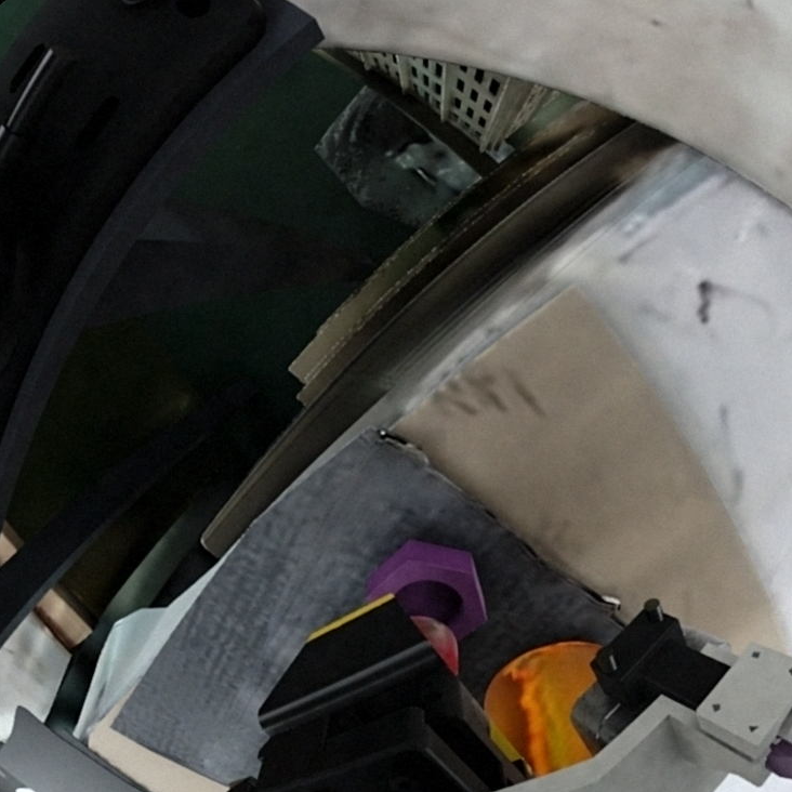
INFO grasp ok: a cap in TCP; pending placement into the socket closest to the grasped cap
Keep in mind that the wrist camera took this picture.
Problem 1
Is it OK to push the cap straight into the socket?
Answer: Not yet. Swing the cap's rear end 6° to the far side, pivoting on its leading end. Move the cap 4 mm right. Then slide it straight in.
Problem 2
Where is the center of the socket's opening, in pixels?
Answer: (427, 609)
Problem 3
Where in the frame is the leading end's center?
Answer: (418, 646)
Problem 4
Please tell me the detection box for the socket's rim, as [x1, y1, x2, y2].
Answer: [390, 580, 464, 636]
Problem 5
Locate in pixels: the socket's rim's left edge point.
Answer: (390, 609)
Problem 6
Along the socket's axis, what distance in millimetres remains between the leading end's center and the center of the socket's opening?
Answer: 25 mm
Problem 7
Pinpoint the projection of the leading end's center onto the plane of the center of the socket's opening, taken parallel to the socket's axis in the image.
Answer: (419, 608)
